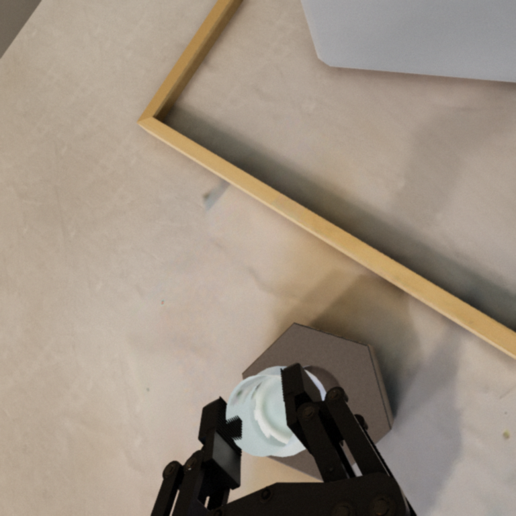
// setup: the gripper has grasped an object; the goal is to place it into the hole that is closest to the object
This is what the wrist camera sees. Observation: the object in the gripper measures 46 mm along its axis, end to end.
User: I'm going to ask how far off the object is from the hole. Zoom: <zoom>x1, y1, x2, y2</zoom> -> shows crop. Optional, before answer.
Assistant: <zoom>240, 300, 430, 490</zoom>
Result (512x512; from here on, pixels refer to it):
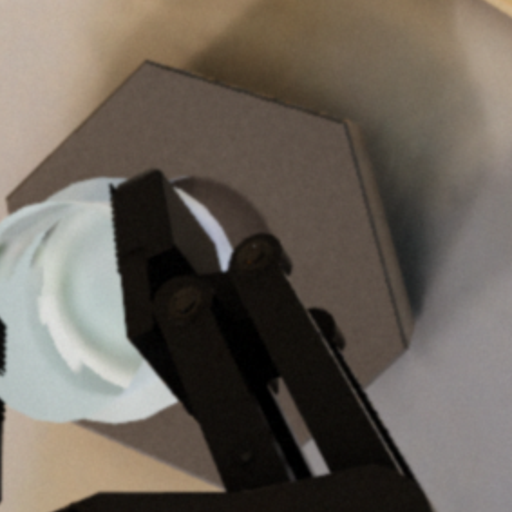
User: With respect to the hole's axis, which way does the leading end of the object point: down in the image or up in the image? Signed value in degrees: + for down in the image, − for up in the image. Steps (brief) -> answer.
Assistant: Leading end at (141, 289)
30 mm back along its center line: (88, 304)
If it were straight, that would be at (92, 311)
The difference has a component of 6.3 px up in the image
At about 6.78 px/mm, that's 6.3 / 6.78 = 0.9 mm
Its rear end leans asin(0.9 / 30) = 2° that way, so its leading end points down in the image
Final answer: 2
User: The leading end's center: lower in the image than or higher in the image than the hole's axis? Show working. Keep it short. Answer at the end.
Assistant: Leading end at (141, 289), hole at (192, 268)
Gap along the axis ≈ 75.0 mm
Pushed straight in, it lands at (222, 253)
Its miss has a component of 16.7 px up in the image
Scale that way ≈ 4.38 px/mm
Offset = 16.7 / 4.38 = 3.8 mm
Final answer: Higher
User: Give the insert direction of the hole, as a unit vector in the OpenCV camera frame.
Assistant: [0.33, 0.20, 0.92]
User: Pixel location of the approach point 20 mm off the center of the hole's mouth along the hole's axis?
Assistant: (173, 277)
